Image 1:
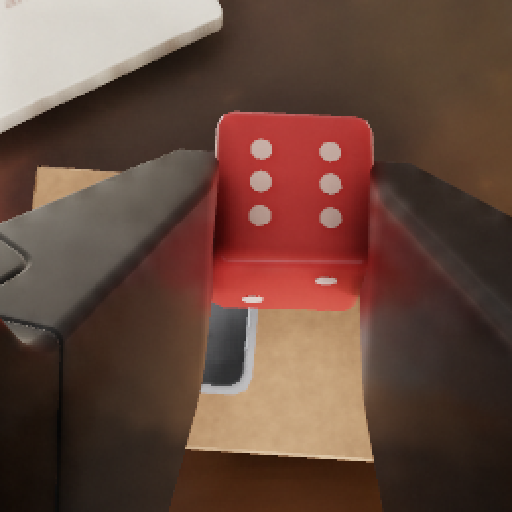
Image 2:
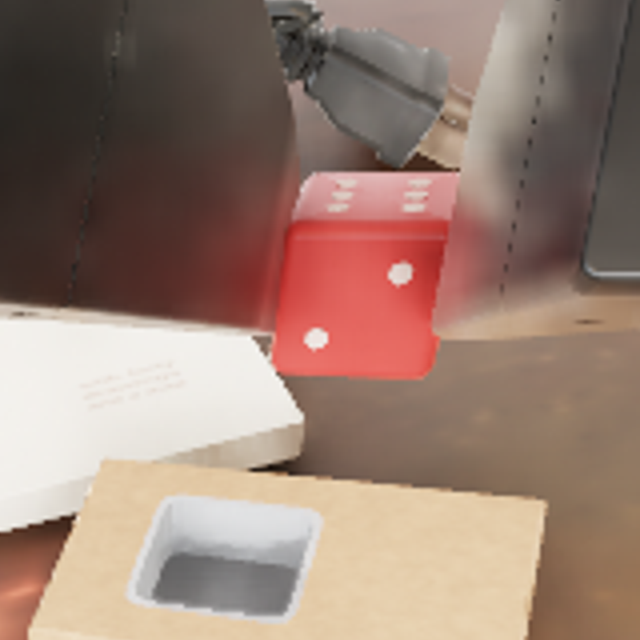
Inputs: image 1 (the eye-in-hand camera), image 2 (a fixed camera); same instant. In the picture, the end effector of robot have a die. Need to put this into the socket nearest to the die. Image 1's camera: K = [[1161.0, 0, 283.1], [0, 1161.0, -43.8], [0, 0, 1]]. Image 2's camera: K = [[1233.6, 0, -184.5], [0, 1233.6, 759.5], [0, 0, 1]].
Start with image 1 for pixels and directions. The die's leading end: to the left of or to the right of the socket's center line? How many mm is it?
10.5 mm right

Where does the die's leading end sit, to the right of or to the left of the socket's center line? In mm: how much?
10.5 mm right

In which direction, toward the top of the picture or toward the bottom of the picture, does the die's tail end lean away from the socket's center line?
up

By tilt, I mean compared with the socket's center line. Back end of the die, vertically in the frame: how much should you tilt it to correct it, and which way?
10.9°, down

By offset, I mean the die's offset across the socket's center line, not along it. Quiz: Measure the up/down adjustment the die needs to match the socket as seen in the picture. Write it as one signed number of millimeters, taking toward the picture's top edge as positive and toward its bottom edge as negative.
-3.6 mm

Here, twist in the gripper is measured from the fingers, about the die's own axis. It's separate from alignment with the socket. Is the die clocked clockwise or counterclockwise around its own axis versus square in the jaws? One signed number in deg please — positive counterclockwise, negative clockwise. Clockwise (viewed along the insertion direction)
2.4
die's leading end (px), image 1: (283, 239)
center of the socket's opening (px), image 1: (177, 305)
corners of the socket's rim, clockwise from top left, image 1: (113, 225), (255, 235), (245, 388), (95, 377)
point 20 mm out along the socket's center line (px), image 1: (173, 283)
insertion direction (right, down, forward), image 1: [-0.06, 0.38, 0.92]
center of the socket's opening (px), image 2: (224, 556)
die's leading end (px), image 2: (355, 348)
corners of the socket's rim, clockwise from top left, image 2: (168, 498), (317, 514), (286, 620), (130, 598)
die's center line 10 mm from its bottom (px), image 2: (371, 241)
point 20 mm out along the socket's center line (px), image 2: (231, 409)
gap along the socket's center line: 24.8 mm
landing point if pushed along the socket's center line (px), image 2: (328, 541)
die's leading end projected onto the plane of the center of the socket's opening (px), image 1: (270, 273)
